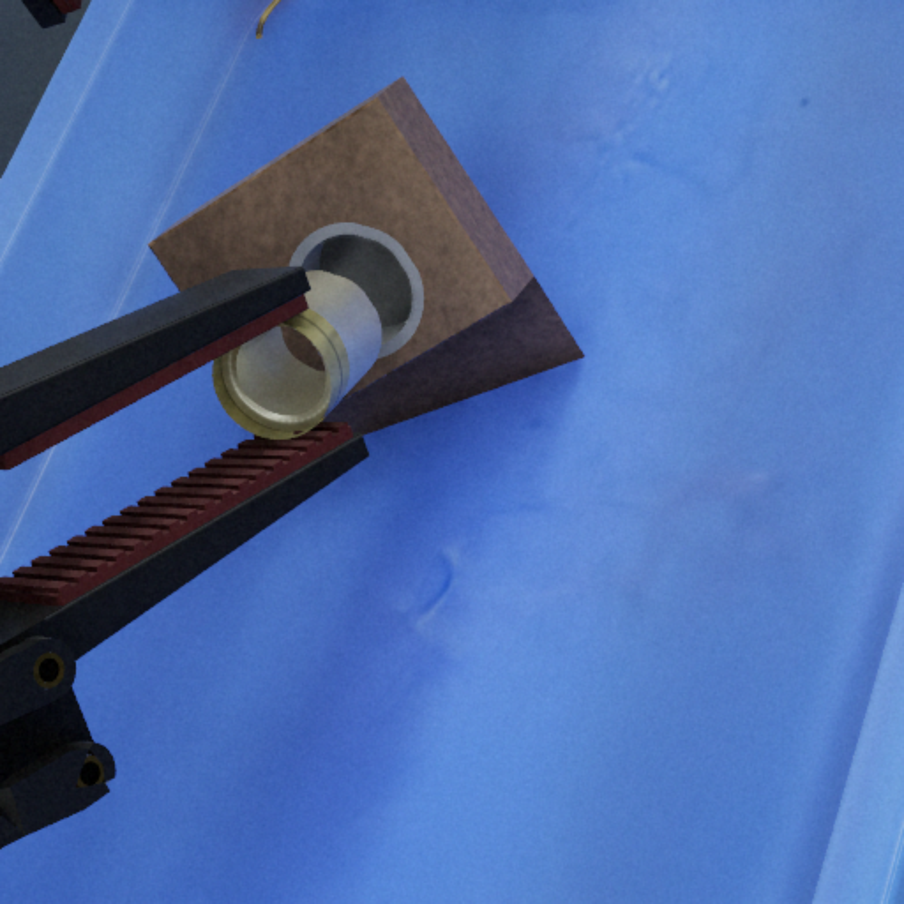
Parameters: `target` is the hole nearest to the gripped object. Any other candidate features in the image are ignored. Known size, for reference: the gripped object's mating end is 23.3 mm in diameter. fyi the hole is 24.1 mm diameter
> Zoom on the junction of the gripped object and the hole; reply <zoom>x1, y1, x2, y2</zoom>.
<zoom>210, 90, 530, 410</zoom>
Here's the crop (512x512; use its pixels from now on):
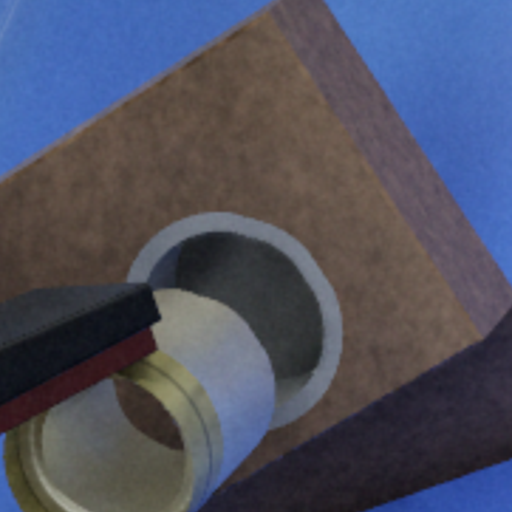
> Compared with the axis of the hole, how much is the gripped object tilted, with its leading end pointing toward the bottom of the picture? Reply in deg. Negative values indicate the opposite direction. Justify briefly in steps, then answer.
Leading end at [183, 381]
30 mm back along its center line: [98, 465]
If it were straight, that would be at [99, 466]
The difference has a component of 1.3 px toward the top of the picture
At about 8.25 px/mm, that's 1.3 / 8.25 = 0.2 mm
Its back end leans asin(0.2 / 30) = 0° that way
So: 0
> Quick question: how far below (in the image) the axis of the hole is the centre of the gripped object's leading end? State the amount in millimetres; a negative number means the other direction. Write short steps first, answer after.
Leading end at [183, 381], hole at [231, 323]
Gap along the axis ≈ 26.3 mm
Pushed straight in, it lands at [251, 313]
Its miss has a component of 12.1 px toward the top of the picture
Scale that way ≈ 7.59 px/mm
Offset = 12.1 / 7.59 = 1.6 mm
So: -1.6
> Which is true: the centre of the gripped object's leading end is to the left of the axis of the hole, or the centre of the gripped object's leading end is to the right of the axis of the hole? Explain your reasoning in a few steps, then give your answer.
Leading end at [183, 381], hole at [231, 323]
Gap along the axis ≈ 26.3 mm
Pushed straight in, it lands at [251, 313]
Its miss has a component of 19.7 px to the right
Scale that way ≈ 7.66 px/mm
Offset = 19.7 / 7.66 = 2.6 mm
So: Right
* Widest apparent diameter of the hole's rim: 193 px
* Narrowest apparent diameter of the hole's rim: 172 px
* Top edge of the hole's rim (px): [230, 231]
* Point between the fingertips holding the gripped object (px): [121, 449]
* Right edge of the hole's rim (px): [324, 332]
